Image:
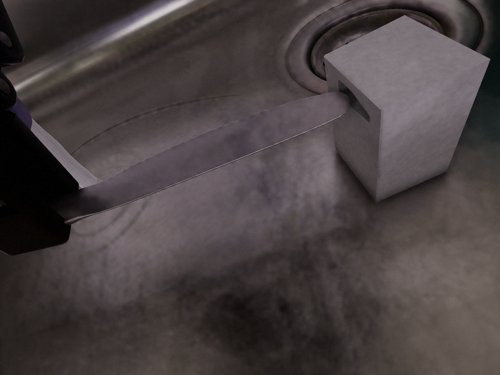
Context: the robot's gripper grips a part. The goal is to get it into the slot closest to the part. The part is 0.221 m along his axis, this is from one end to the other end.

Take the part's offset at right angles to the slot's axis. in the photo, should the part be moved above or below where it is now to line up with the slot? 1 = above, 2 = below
2
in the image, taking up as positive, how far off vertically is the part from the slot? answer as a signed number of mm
+1.7 mm
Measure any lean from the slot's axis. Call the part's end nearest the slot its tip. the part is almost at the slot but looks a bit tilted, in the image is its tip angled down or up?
its tip is angled down.
